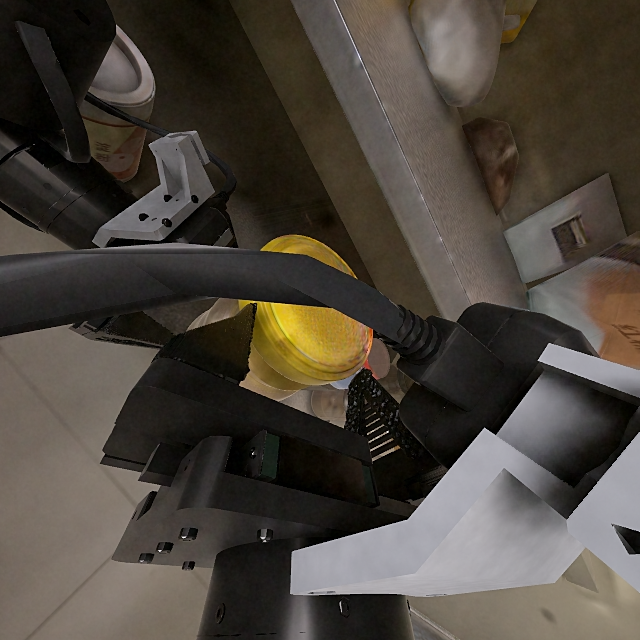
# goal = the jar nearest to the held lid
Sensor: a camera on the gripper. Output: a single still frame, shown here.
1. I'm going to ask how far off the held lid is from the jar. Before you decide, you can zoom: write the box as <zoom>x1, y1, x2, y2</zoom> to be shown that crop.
<zoom>170, 200, 400, 430</zoom>
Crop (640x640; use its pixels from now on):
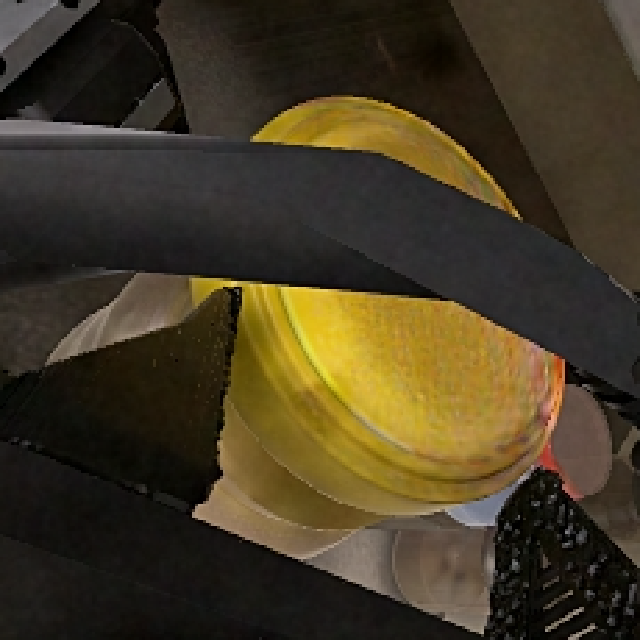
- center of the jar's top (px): (344, 359)
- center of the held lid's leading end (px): (388, 308)
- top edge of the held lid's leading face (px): (304, 128)
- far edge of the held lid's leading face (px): (500, 267)
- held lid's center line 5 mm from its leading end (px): (398, 302)
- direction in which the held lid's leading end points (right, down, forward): [-0.63, 0.32, 0.70]
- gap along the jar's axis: 35.0 mm
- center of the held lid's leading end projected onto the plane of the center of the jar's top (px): (321, 337)
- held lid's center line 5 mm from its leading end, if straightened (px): (399, 304)
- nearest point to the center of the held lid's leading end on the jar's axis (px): (412, 334)
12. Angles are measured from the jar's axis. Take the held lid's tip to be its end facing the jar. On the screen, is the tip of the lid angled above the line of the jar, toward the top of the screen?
No
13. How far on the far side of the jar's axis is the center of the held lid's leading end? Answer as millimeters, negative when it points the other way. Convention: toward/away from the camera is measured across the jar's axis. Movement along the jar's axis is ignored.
-5.4
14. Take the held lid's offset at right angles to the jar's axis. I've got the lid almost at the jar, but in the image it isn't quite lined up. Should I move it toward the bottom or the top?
bottom
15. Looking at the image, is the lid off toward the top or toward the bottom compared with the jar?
It's off toward the top of the image.
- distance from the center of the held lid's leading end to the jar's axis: 11.3 mm
